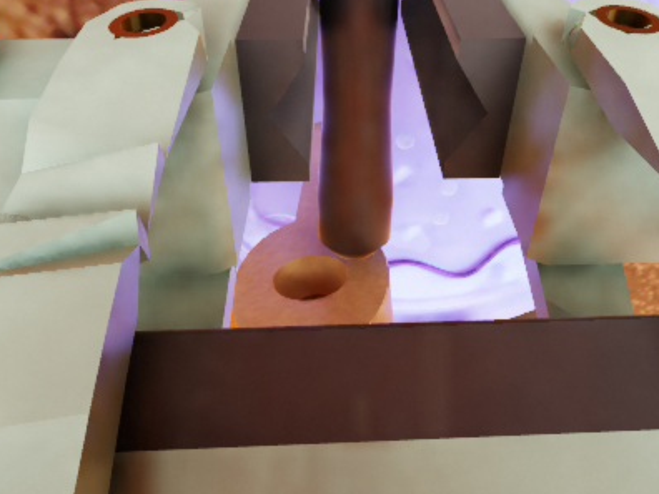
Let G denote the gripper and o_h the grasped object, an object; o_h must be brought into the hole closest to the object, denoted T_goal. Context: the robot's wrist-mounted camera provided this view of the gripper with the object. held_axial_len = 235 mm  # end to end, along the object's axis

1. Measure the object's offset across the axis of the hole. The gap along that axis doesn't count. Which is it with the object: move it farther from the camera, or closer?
Move it closer to the camera, 3.2 mm.

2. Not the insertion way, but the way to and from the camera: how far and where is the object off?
3.2 mm too far from the camera

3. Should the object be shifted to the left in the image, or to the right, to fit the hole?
It should be shifted to the left.

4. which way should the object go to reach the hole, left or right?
left

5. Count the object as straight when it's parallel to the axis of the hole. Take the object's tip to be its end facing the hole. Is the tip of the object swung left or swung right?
It's swung left.

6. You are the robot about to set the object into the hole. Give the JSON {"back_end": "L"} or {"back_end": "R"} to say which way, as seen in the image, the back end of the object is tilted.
{"back_end": "R"}

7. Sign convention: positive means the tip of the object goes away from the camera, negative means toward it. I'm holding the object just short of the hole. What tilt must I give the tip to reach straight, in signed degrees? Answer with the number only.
-4
